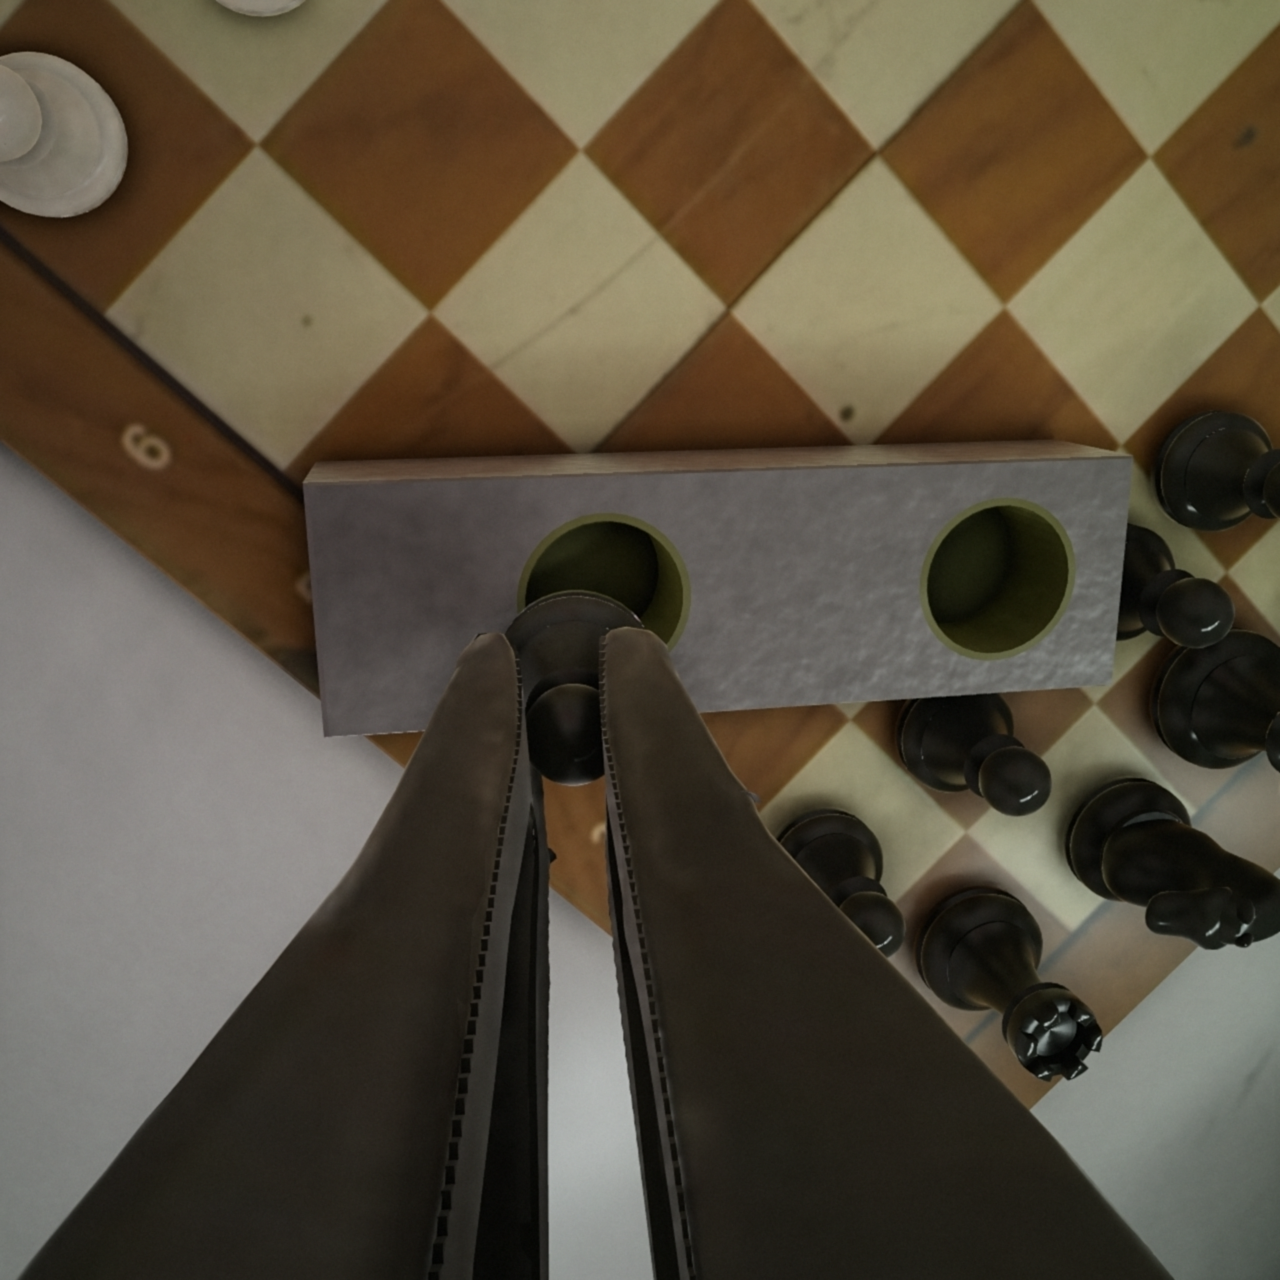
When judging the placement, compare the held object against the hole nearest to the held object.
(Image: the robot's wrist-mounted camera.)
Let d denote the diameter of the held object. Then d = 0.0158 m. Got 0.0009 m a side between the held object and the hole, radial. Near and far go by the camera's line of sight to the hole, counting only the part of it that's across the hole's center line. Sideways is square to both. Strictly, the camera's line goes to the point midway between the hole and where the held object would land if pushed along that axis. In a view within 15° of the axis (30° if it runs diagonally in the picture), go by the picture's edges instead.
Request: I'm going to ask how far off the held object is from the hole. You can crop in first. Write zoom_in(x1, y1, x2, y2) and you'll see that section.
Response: zoom_in(400, 440, 780, 820)
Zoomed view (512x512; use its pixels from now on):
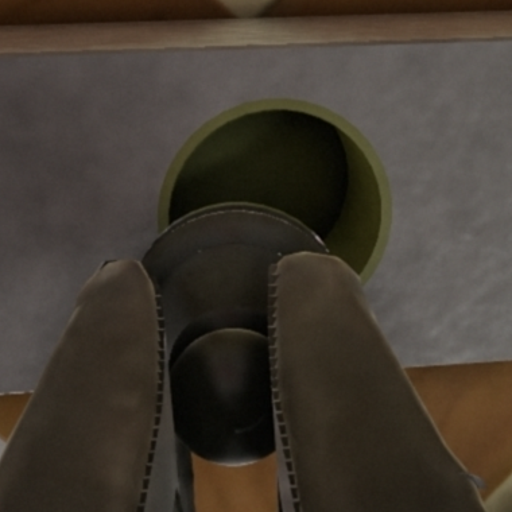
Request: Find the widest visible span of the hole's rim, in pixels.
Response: 216 px
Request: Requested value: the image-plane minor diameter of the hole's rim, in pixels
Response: 206 px
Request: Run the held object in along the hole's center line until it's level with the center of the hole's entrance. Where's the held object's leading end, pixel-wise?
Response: (216, 256)
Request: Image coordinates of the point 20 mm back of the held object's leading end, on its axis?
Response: (233, 398)
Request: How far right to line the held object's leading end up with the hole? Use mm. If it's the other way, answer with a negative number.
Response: 6
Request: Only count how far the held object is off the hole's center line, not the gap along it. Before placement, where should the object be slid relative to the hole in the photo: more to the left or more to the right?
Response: It should be slid more to the right.
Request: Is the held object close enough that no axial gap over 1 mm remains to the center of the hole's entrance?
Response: no
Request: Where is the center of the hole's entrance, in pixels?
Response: (276, 216)
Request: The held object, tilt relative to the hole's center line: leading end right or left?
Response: right
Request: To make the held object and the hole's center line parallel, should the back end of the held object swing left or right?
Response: right
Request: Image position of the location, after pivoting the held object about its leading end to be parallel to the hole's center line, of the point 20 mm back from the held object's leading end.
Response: (279, 393)
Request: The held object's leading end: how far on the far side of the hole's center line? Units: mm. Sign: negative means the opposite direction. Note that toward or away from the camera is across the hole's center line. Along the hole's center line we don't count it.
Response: 1
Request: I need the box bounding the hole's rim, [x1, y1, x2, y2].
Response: [169, 109, 381, 318]
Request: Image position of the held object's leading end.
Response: (238, 304)
